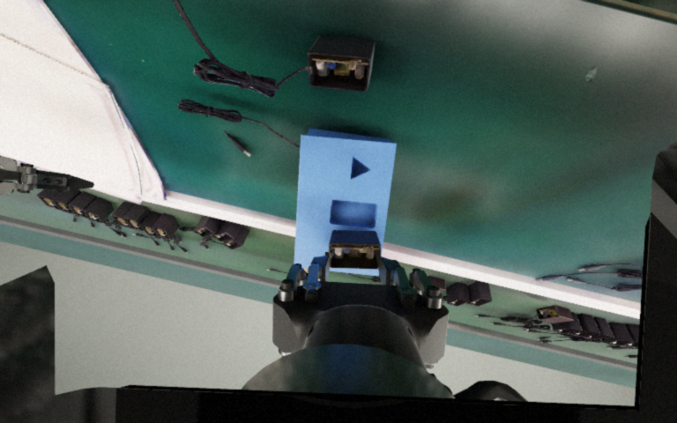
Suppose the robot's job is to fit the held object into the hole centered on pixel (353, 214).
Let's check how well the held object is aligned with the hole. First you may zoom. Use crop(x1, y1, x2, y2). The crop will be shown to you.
crop(290, 170, 440, 320)
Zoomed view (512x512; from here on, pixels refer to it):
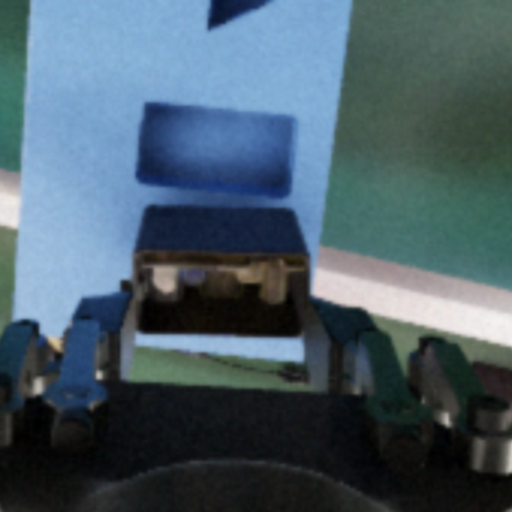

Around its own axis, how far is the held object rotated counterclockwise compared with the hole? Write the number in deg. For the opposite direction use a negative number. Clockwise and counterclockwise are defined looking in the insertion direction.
5

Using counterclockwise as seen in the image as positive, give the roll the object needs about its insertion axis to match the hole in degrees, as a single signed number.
-5

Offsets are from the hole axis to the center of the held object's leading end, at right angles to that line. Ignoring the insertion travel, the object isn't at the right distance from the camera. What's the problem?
It's too far from the camera.

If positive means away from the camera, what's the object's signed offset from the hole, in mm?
+30.1 mm

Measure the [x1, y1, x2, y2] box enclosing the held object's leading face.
[143, 203, 296, 282]

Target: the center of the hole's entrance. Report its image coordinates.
(216, 150)

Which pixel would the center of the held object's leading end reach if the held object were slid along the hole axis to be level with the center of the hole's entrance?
(218, 239)

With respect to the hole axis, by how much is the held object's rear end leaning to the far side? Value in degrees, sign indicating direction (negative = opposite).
2

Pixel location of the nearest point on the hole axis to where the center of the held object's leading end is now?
(216, 153)

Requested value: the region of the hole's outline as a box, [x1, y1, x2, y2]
[134, 100, 300, 199]

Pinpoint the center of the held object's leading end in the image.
(218, 243)

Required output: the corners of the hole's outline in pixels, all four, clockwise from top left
(141, 100), (300, 116), (290, 199), (134, 184)
